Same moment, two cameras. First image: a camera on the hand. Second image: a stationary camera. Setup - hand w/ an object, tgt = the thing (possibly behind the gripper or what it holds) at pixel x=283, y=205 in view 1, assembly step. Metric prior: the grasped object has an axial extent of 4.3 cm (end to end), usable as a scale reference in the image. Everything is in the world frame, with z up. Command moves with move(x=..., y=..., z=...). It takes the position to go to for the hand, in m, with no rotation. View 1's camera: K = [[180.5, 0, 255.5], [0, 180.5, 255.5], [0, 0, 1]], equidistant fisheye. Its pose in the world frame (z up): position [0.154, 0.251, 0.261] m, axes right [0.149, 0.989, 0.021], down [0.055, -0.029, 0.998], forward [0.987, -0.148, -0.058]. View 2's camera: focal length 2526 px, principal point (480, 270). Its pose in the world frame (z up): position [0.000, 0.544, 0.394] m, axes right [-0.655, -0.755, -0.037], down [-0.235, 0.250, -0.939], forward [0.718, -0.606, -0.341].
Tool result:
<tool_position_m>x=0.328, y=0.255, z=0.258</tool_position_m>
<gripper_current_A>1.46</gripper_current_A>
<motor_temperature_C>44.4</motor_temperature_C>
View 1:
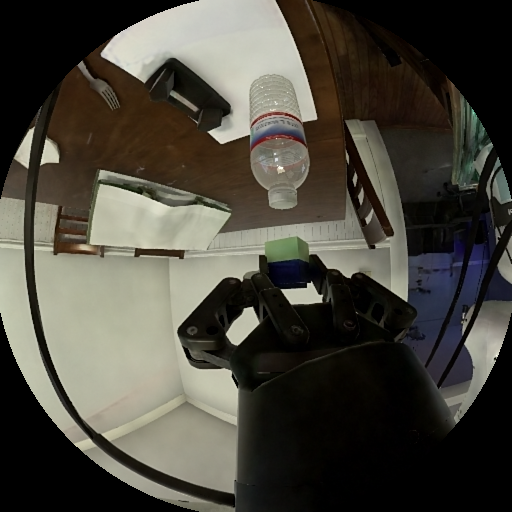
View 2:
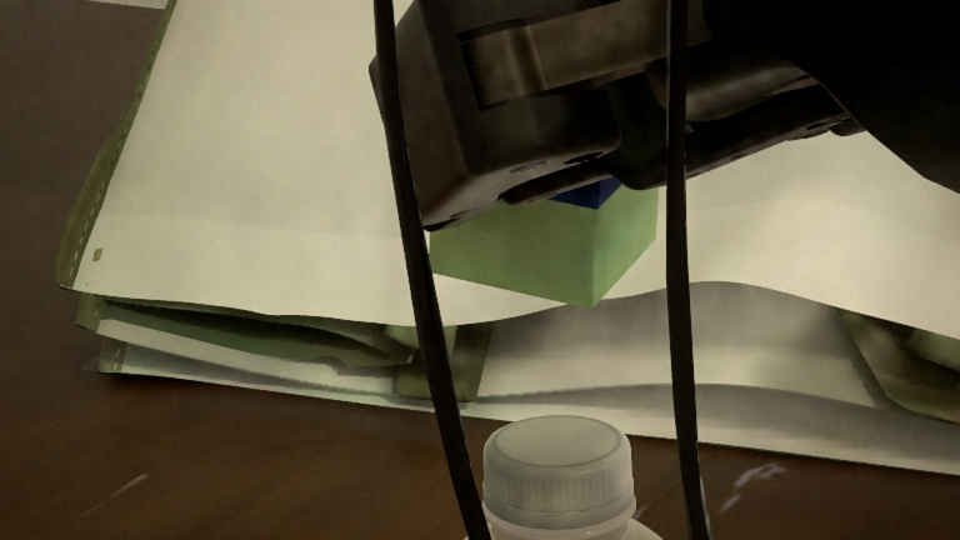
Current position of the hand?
x=0.328, y=0.255, z=0.258
